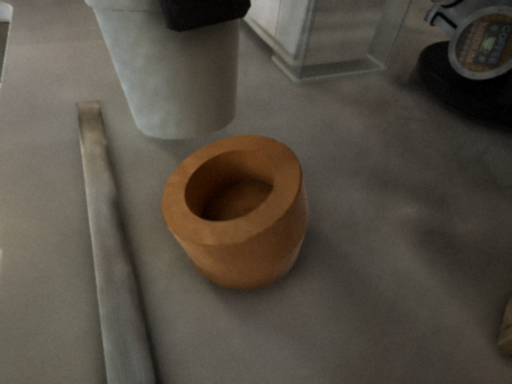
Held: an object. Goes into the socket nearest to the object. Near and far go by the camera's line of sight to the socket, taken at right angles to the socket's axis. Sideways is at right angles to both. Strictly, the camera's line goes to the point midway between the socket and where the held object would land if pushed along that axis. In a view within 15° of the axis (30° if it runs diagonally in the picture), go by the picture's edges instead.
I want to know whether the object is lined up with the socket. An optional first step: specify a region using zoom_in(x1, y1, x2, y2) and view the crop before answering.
zoom_in(40, 40, 310, 310)
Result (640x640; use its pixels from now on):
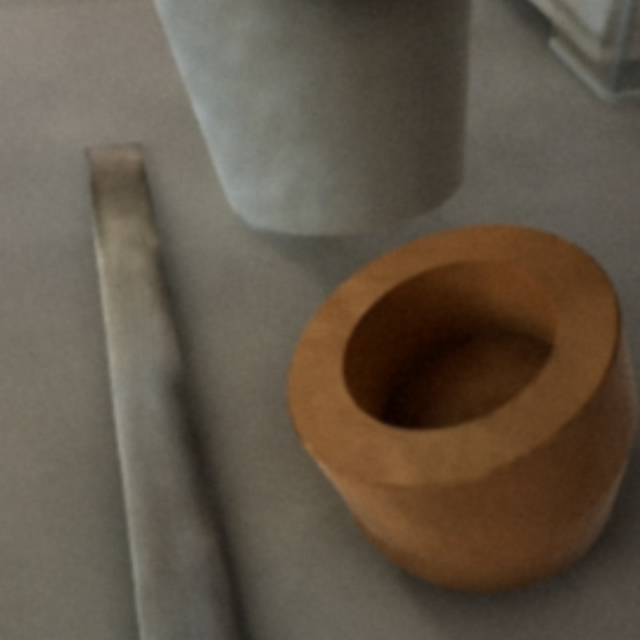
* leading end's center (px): (349, 181)
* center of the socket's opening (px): (447, 338)
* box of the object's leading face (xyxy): [227, 135, 467, 239]
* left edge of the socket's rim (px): (344, 385)
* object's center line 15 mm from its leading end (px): (334, 84)
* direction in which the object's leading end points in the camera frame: [0.02, 0.79, 0.61]
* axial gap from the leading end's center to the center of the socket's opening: 35.1 mm
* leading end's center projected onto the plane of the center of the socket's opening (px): (421, 331)
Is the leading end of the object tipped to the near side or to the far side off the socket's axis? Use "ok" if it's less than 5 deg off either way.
near side
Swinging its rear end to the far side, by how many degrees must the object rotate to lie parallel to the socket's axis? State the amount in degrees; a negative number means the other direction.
-6
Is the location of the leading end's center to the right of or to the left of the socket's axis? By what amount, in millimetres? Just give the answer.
4.0 mm left
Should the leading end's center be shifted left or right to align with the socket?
right
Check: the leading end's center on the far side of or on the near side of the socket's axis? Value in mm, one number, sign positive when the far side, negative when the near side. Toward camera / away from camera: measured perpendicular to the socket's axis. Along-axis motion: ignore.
4.6
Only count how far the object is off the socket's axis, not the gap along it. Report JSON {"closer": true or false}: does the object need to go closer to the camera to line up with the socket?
{"closer": true}
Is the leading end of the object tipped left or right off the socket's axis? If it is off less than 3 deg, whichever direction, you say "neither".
left
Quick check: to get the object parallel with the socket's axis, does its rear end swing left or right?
left
